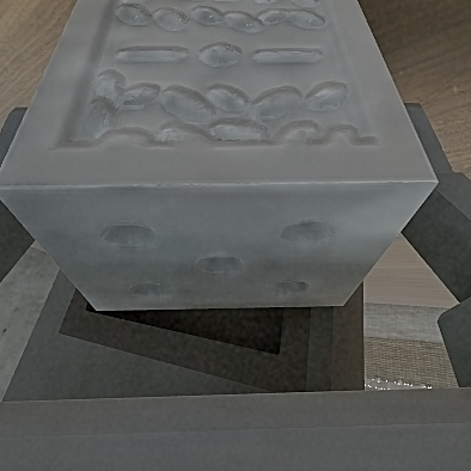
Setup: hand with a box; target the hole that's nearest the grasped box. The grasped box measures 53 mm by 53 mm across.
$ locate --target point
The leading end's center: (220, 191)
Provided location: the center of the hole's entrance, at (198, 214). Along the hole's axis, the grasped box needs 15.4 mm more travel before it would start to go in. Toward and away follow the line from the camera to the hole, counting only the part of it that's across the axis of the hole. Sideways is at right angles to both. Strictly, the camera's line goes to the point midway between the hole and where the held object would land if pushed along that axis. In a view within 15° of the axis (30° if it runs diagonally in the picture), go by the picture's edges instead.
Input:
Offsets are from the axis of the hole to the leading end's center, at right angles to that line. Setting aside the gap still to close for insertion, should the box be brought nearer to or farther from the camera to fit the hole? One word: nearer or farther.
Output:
farther
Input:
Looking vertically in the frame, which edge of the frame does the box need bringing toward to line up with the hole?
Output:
The bottom edge
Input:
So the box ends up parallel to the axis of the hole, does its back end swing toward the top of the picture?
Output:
No
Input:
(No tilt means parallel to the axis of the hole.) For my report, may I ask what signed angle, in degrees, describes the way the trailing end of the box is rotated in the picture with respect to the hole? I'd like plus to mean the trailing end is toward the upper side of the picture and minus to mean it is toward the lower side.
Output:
+17.5°
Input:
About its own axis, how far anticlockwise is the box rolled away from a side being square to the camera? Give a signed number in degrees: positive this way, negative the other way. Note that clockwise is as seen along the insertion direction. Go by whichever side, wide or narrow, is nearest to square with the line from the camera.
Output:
-0.7
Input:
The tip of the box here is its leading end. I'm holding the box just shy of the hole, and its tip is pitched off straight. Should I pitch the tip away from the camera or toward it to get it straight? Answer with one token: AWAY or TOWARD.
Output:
TOWARD
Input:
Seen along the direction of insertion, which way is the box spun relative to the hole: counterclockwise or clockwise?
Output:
It's spun counterclockwise.
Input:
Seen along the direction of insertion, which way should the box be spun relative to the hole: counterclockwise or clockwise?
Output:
It should be spun clockwise.
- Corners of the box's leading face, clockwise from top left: (134, 113), (304, 111), (344, 306), (95, 311)
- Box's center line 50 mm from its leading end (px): (218, 51)
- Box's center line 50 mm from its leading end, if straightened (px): (106, 72)
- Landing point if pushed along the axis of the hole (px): (241, 214)
